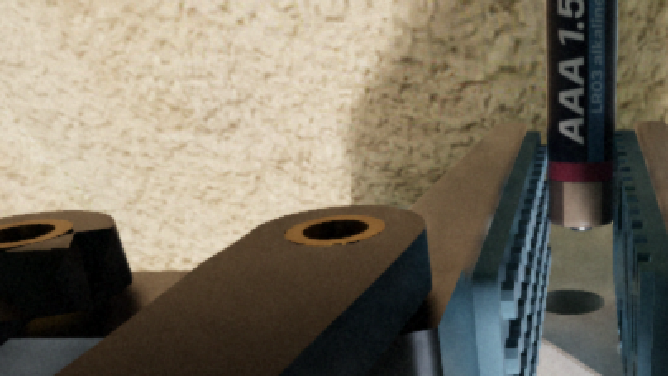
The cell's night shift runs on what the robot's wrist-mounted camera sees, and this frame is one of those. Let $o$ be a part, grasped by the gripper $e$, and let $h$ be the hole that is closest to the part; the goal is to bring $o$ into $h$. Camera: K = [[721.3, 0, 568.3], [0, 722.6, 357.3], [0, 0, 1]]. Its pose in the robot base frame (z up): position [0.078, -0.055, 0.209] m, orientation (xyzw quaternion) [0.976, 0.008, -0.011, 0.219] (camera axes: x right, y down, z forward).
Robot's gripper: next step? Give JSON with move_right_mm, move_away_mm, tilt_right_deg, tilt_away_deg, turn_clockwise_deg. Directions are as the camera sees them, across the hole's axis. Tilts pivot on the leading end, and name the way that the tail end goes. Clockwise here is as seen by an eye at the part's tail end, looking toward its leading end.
{"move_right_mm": -1.8, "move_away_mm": 7.4, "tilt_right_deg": 1, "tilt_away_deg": -4, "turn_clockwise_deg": 0}
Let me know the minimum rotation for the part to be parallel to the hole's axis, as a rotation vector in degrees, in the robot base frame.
[4, 0, -1]
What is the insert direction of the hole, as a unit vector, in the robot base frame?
[0.00, -1.00, 0.00]
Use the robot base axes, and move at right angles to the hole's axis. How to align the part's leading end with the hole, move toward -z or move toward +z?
-z
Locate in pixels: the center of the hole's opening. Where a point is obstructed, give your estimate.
[569, 301]
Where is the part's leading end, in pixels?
[581, 229]
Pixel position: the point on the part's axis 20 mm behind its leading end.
[581, 92]
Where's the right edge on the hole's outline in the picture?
[605, 302]
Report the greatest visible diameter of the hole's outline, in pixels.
71
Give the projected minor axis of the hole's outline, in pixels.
25
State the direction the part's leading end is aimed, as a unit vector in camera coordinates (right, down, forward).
[0.00, 0.93, 0.36]
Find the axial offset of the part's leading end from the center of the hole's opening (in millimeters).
14.8
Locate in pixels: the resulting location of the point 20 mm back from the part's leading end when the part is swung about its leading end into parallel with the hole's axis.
[583, 92]
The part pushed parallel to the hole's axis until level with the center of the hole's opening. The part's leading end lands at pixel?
[579, 317]
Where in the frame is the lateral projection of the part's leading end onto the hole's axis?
[570, 217]
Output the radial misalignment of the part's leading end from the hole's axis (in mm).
7.6
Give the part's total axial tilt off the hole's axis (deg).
4
